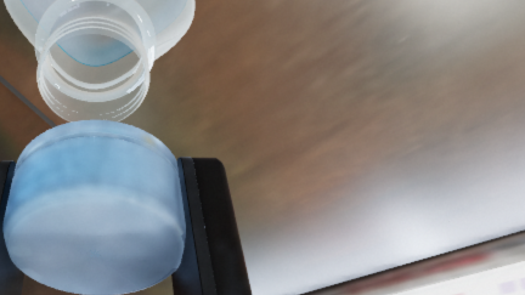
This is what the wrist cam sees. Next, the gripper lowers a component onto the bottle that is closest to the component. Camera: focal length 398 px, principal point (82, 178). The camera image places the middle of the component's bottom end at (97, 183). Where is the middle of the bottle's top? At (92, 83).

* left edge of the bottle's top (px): (36, 80)
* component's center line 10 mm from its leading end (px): (95, 225)
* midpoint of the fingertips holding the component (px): (96, 187)
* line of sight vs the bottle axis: 32°
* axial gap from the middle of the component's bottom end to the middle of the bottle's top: 30.3 mm
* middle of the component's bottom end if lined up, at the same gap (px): (85, 172)
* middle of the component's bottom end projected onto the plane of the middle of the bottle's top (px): (101, 93)

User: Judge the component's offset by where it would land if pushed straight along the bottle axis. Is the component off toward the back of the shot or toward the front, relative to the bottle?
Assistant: Toward the back

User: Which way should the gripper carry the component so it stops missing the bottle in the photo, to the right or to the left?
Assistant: It should carry it to the left.

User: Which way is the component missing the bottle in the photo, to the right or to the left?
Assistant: It's missing it to the right.
